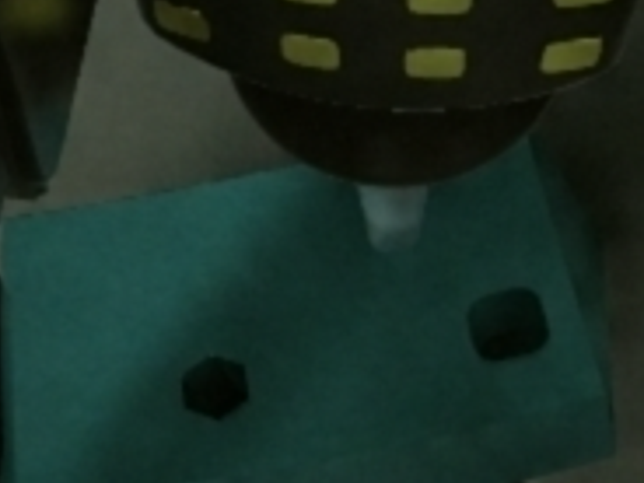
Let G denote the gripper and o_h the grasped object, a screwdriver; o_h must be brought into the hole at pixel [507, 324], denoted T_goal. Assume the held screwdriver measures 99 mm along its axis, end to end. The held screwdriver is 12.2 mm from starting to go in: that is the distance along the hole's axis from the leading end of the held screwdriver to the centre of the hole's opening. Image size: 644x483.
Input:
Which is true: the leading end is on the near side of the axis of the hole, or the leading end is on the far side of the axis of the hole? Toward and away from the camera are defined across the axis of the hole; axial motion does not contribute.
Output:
Far side

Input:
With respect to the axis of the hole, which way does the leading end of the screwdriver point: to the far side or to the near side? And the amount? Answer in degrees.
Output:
8° to the far side

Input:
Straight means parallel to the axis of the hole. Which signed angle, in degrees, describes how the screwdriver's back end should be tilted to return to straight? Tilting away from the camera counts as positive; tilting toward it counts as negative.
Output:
+8°
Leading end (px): (391,241)
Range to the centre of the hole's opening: 14.1 cm
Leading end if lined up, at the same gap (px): (493,277)
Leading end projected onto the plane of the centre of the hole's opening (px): (412,290)
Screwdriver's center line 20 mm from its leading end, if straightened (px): (349,140)
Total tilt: 12°
